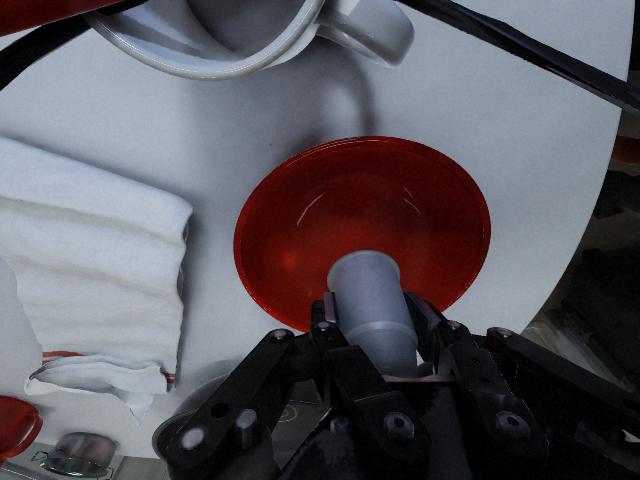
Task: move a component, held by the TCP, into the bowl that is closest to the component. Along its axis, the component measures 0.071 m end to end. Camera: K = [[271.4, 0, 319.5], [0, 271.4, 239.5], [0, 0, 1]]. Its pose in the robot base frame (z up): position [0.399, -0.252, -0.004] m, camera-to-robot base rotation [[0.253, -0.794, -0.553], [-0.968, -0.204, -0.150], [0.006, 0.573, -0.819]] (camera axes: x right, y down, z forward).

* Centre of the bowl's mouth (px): [360, 265]
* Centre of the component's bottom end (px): [362, 277]
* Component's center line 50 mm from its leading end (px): [377, 345]
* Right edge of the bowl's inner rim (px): [483, 243]
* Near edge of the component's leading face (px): [357, 249]
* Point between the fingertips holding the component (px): [366, 305]
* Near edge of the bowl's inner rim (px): [337, 149]
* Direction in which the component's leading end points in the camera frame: [-0.01, -0.57, 0.82]
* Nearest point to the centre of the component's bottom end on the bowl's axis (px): [360, 270]
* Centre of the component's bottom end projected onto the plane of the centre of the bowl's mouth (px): [362, 272]

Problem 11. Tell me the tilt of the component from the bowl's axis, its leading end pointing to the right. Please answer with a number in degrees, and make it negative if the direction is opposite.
-1

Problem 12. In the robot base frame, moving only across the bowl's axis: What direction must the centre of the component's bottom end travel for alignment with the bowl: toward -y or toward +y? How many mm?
+y, 3.4 mm

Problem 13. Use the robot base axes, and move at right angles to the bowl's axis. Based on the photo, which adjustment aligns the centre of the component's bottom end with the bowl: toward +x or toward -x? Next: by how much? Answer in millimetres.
+x, 5.6 mm

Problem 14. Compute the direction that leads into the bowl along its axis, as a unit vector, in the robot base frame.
[0.00, 0.00, -1.00]

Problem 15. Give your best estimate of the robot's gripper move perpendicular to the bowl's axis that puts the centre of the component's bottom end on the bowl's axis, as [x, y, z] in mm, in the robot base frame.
[5.6, 3.4, 0.0]

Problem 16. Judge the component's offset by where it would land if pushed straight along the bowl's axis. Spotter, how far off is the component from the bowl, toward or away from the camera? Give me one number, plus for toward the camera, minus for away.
-6.5 mm

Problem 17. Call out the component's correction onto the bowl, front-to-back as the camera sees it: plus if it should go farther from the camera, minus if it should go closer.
-6.5 mm
